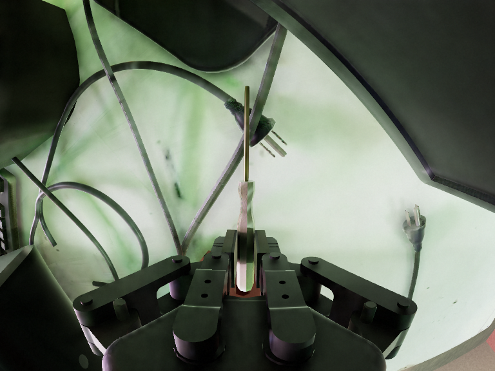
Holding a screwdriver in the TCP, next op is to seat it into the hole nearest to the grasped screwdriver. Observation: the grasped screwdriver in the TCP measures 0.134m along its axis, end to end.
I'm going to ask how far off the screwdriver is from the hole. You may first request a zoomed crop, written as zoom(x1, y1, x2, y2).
zoom(180, 220, 290, 330)
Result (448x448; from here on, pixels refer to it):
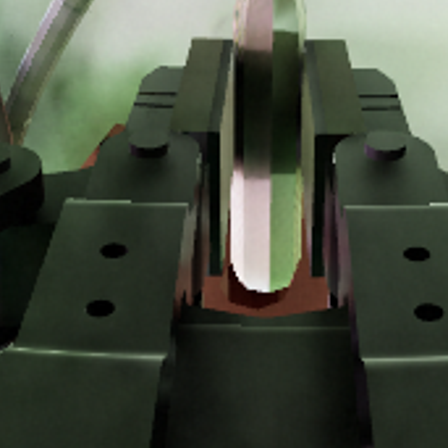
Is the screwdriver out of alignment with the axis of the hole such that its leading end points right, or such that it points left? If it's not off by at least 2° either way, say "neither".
neither
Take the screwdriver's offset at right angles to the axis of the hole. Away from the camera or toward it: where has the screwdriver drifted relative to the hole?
Toward it
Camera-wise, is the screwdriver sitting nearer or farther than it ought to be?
nearer
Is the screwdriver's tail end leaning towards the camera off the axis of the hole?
no
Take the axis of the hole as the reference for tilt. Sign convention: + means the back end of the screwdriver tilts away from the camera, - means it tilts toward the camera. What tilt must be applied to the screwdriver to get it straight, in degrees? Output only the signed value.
-8
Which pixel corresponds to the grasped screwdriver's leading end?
[265, 275]
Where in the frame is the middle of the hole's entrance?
[254, 283]
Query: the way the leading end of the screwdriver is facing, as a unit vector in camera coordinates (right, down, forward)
[-0.01, 0.98, 0.17]
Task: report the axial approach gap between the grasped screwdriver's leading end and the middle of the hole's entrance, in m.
0.0083 m
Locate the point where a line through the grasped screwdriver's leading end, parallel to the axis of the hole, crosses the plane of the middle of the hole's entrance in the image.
[265, 308]
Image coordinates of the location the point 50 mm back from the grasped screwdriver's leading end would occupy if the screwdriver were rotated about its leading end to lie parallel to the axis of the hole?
[265, 21]
